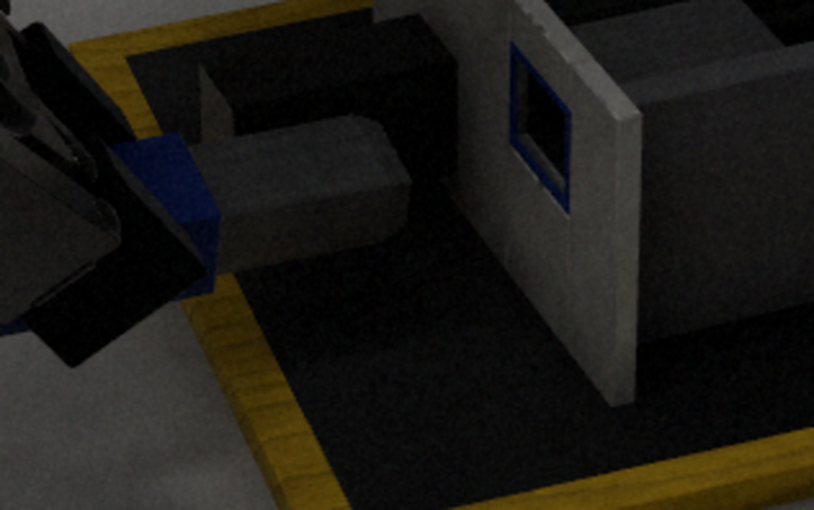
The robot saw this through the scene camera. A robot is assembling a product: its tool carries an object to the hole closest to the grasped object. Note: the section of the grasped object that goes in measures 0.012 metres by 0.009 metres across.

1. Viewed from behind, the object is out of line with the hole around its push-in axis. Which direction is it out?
Clockwise

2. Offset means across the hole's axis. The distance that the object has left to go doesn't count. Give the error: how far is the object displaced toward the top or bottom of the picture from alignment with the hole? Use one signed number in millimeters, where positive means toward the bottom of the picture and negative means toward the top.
+1.4 mm

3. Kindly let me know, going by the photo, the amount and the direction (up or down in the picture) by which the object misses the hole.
Down, 1.4 mm
